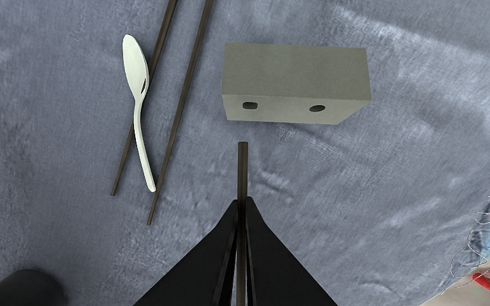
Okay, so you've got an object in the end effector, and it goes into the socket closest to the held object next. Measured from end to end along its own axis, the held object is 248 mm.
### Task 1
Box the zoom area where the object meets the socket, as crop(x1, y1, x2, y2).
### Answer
crop(180, 70, 300, 190)
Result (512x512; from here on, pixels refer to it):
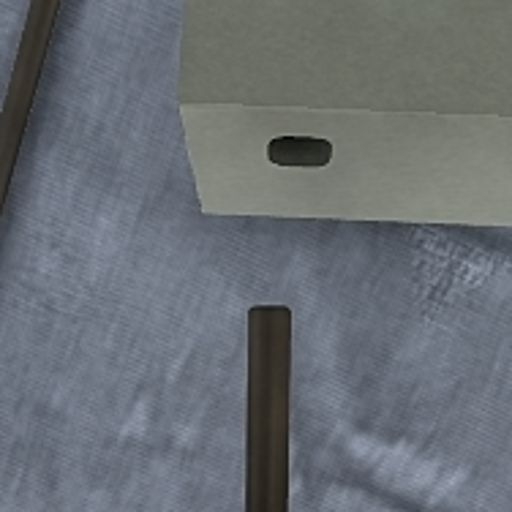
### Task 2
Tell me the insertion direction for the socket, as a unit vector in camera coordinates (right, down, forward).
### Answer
[0.04, -0.98, 0.20]
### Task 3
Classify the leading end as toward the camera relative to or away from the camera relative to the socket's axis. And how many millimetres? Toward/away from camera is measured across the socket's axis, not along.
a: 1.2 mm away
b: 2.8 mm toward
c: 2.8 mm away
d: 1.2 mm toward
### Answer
b
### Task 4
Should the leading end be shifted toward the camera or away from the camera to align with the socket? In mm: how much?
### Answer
Away, 2.8 mm
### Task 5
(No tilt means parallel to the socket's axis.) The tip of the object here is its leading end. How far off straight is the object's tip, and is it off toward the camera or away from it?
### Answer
15°, toward the camera
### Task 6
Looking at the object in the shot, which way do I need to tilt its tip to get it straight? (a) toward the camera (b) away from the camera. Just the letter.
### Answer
b
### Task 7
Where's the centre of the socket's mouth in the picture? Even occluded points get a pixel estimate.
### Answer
(299, 152)
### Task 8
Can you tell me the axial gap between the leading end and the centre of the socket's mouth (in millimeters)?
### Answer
25.4 mm
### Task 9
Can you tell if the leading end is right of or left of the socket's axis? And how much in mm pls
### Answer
Left, 3.5 mm
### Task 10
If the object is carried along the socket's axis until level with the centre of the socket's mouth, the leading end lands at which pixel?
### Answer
(276, 142)
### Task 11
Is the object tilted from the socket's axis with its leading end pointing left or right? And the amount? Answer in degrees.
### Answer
Left, 1°
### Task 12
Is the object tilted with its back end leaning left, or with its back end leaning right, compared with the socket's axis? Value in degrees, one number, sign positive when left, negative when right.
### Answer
-1
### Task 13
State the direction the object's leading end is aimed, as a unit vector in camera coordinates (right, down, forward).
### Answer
[0.02, -1.00, -0.06]
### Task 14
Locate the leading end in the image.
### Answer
(269, 305)
